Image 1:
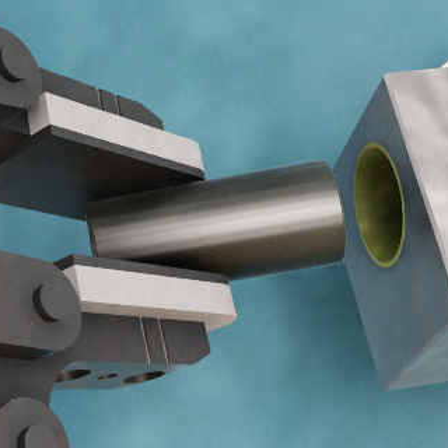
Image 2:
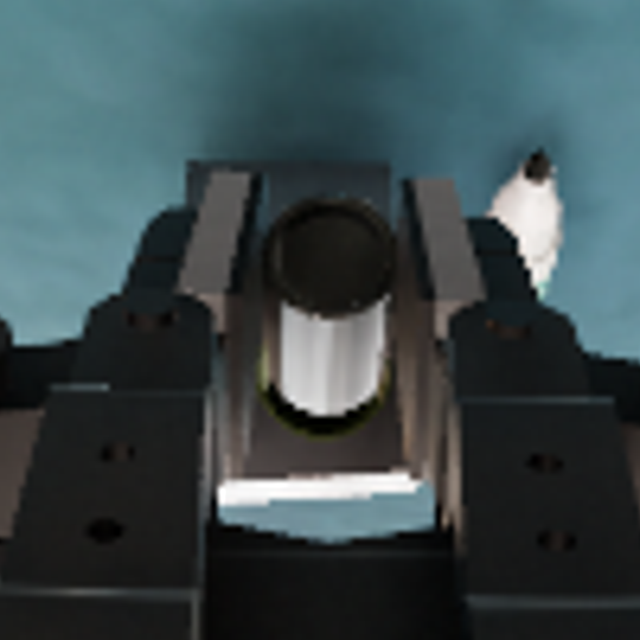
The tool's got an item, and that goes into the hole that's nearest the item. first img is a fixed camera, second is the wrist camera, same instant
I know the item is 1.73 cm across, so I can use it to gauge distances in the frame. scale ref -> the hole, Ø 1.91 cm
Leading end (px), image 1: (331, 211)
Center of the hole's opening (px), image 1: (377, 205)
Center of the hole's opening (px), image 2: (323, 372)
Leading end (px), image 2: (326, 357)
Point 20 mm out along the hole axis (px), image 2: (326, 347)
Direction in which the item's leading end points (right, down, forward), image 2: [-0.04, 0.55, 0.83]
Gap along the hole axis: 8 mm
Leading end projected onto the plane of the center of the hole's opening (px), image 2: (325, 366)
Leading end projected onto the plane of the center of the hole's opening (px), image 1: (375, 205)

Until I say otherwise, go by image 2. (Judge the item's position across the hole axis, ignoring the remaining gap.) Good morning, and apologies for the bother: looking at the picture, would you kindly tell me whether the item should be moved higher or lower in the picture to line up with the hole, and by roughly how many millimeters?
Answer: Lower, by 1 mm

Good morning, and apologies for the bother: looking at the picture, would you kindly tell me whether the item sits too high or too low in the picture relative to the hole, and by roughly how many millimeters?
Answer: Too high, by 1 mm

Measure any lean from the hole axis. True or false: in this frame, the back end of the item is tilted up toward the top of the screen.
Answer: True

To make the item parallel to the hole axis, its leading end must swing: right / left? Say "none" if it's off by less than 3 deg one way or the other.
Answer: none

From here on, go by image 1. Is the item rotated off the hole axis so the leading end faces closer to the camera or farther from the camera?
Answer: Closer

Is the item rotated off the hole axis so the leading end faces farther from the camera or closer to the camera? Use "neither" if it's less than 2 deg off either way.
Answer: Closer
